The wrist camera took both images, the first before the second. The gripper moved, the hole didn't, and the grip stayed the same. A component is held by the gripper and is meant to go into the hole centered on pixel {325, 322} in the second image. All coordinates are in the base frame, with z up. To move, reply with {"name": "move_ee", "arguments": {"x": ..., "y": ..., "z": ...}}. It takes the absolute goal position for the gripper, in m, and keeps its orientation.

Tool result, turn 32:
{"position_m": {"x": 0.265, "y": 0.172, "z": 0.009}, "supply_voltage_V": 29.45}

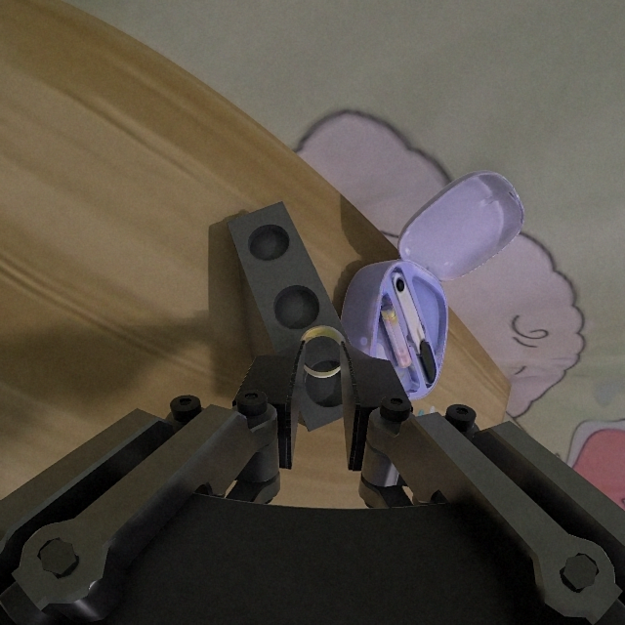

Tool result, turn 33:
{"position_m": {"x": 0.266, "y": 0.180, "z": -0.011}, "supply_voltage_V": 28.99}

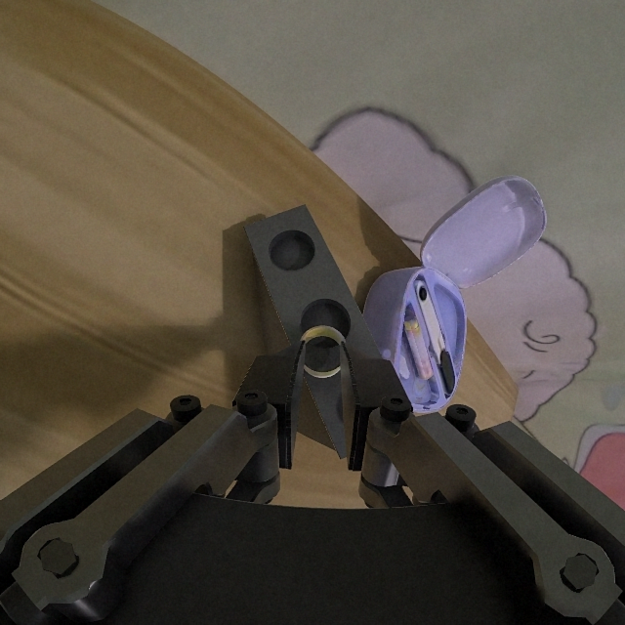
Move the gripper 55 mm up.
{"name": "move_ee", "arguments": {"x": 0.266, "y": 0.180, "z": 0.044}}
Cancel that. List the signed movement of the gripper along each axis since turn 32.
{"x": 0.001, "y": 0.008, "z": -0.020}
